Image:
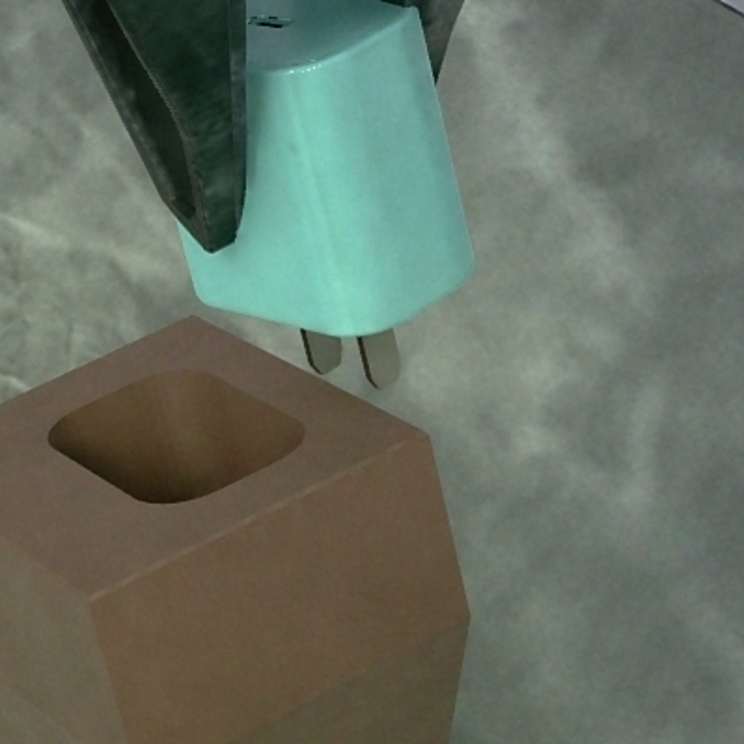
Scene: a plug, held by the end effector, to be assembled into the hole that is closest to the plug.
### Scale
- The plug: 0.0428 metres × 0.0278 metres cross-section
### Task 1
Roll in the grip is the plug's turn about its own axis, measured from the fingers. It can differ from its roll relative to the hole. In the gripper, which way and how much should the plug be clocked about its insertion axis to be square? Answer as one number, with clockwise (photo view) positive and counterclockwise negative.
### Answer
11°
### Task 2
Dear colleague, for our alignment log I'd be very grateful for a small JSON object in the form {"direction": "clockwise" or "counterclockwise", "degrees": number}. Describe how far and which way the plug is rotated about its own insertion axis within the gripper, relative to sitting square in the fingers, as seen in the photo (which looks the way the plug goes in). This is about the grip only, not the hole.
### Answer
{"direction": "counterclockwise", "degrees": 11}
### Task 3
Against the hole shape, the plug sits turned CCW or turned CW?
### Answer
CCW
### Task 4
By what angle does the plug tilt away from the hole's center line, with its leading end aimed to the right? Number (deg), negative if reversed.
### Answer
0
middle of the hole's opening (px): [174, 434]
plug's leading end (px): [358, 377]
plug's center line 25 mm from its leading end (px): [321, 228]
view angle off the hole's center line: 64°
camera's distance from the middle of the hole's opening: 48.5 cm
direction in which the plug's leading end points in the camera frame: [0.24, 0.87, 0.44]
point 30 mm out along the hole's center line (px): [126, 256]
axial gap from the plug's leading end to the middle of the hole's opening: 2.5 mm
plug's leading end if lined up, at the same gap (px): [170, 419]
